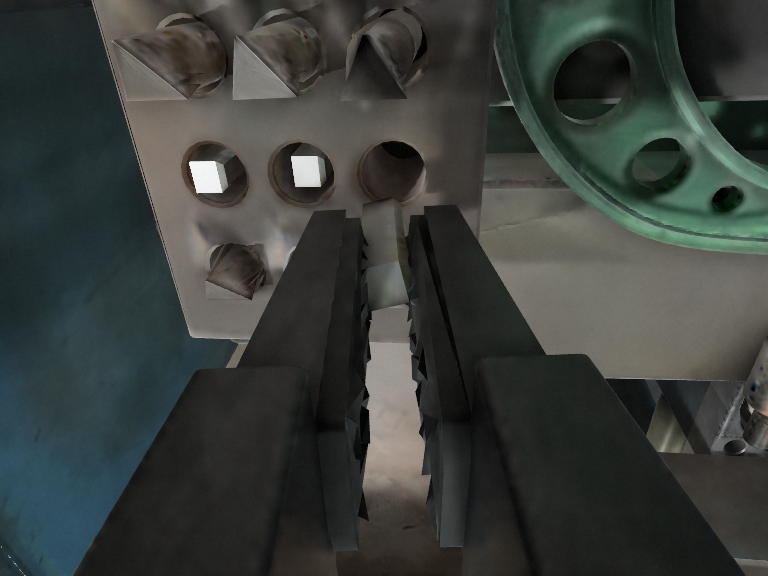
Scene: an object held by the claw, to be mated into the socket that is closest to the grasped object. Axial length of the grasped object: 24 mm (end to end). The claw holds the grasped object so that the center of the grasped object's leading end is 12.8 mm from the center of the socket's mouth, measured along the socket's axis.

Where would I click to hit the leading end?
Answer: (385, 216)

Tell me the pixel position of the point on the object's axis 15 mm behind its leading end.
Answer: (386, 255)

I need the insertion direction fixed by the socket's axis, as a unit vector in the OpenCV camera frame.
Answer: [0.10, -0.52, 0.85]

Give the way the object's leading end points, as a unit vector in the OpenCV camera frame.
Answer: [-0.01, -0.48, 0.87]

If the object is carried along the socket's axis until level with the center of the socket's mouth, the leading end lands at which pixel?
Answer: (392, 189)

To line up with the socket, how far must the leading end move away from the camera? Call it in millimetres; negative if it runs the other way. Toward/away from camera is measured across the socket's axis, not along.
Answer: -2.8

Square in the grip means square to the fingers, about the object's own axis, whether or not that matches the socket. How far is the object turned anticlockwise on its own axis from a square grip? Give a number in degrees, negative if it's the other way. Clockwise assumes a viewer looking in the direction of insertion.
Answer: 12

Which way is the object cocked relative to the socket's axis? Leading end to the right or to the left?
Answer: left

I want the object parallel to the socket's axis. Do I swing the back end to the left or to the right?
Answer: left

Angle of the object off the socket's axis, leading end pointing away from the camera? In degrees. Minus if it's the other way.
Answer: 4

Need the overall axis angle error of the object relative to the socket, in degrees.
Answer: 7
